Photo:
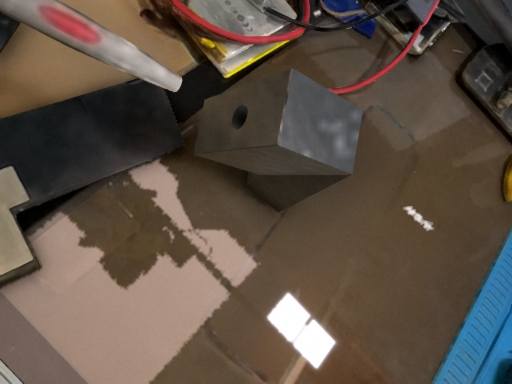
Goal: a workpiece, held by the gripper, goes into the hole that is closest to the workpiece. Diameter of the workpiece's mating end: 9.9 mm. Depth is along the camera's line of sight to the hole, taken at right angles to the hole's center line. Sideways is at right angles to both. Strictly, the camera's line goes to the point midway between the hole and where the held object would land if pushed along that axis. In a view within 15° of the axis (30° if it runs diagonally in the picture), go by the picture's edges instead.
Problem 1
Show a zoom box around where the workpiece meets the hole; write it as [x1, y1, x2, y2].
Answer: [60, 0, 280, 220]
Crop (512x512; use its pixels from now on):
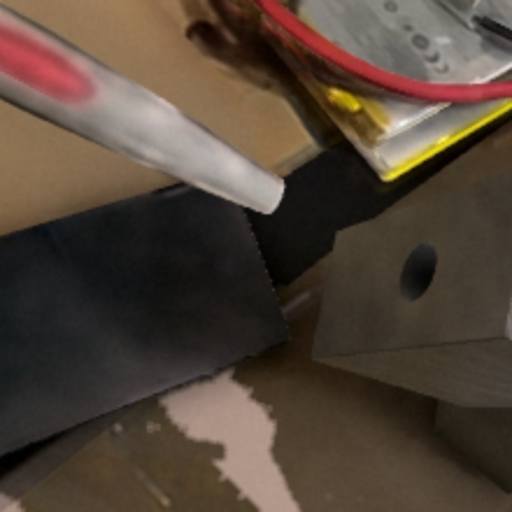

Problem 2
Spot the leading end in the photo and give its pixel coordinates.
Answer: (274, 197)

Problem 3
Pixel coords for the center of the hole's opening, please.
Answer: (417, 272)

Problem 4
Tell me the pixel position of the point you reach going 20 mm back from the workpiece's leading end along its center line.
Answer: (153, 133)

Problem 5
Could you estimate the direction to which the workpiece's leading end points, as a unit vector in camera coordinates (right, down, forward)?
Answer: [0.74, 0.28, 0.61]

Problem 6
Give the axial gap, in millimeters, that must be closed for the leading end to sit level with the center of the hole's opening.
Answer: 28 mm

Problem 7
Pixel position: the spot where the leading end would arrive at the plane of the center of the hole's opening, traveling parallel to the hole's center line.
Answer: (412, 257)

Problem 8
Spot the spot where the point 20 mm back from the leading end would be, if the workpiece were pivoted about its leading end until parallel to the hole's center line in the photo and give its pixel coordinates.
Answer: (150, 143)

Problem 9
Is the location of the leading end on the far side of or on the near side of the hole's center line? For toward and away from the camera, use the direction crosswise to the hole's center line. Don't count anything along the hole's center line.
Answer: far side

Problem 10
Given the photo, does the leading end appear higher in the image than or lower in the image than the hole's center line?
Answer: higher

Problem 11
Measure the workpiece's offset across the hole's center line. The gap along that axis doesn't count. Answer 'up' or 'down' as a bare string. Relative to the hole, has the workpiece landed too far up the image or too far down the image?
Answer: up

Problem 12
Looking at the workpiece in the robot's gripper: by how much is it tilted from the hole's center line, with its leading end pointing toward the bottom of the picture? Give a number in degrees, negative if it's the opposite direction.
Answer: 4.4

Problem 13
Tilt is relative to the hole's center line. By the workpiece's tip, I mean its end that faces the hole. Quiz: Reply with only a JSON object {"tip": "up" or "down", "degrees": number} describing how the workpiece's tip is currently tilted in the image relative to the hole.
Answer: {"tip": "down", "degrees": 4.4}
